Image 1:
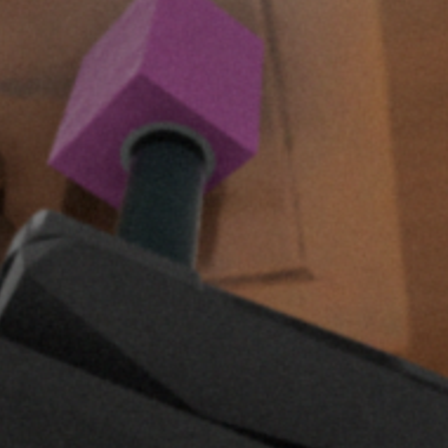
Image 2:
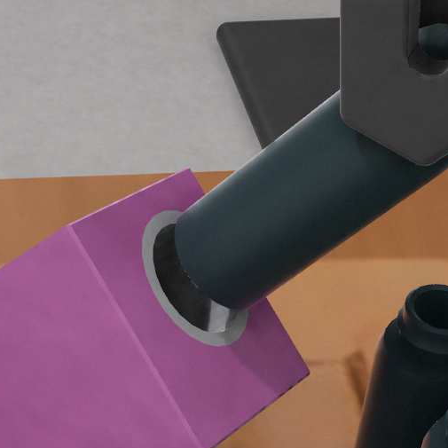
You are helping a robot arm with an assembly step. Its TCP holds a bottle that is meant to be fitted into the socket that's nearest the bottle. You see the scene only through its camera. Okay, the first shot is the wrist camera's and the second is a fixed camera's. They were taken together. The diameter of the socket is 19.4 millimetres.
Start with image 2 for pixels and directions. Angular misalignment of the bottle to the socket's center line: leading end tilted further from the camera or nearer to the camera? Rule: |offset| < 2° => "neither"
Further

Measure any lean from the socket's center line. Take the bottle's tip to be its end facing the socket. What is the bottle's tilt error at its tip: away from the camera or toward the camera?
The tip is off by 2° away from the camera.

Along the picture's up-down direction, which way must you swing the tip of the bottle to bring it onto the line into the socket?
Upward

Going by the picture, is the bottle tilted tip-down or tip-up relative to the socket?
tip-down
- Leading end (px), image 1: [166, 171]
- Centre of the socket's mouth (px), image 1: [167, 159]
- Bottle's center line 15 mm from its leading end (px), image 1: [160, 209]
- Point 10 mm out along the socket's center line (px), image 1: [162, 186]
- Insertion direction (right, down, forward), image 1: [0.19, -0.68, 0.71]
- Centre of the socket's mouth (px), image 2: [196, 277]
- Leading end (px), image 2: [216, 260]
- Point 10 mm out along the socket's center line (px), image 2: [240, 251]
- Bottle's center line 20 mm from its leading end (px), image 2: [300, 198]
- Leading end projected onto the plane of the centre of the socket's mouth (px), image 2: [194, 273]
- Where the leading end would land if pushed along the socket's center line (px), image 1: [169, 158]
